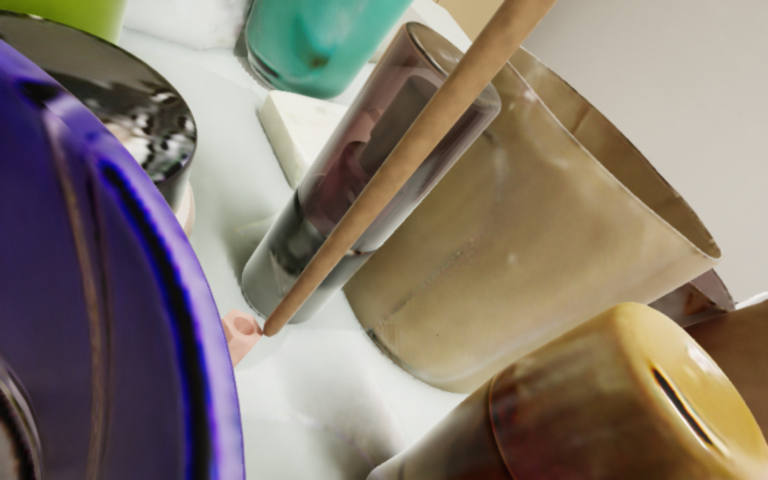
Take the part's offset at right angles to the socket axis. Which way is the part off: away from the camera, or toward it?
away
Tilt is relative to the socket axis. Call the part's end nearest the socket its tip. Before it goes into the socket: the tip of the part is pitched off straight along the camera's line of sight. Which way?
Away from the lens
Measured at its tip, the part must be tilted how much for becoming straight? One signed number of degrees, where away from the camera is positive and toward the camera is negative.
-8°
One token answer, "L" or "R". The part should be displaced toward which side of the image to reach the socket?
L
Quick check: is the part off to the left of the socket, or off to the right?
It's off to the right.
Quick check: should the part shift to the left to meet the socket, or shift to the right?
It should shift to the left.
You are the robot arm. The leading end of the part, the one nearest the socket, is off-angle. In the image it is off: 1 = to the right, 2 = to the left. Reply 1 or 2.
1
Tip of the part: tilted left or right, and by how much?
Right by 3°
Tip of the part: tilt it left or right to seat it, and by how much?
Left by 3°
